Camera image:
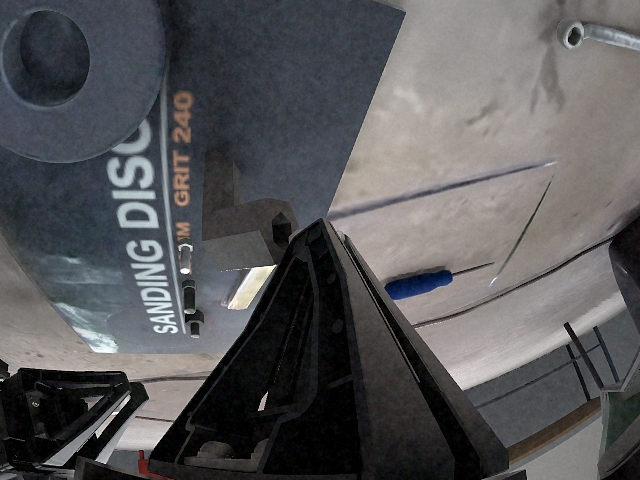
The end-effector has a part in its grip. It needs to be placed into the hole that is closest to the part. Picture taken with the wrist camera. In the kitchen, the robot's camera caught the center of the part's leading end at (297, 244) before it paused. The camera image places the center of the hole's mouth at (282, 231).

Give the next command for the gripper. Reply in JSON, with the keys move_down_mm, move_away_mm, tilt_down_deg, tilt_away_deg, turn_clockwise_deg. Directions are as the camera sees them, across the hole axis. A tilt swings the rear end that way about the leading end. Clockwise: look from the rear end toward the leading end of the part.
{"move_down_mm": -5.1, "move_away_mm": -1.8, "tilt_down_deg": 0, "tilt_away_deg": 15, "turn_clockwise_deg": 0}

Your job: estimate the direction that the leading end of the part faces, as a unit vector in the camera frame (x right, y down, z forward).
[-0.74, 0.10, 0.67]

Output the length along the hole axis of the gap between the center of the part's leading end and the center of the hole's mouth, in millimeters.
3.9

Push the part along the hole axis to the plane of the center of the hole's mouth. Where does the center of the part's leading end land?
(287, 245)

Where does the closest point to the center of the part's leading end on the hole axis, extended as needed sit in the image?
(291, 229)
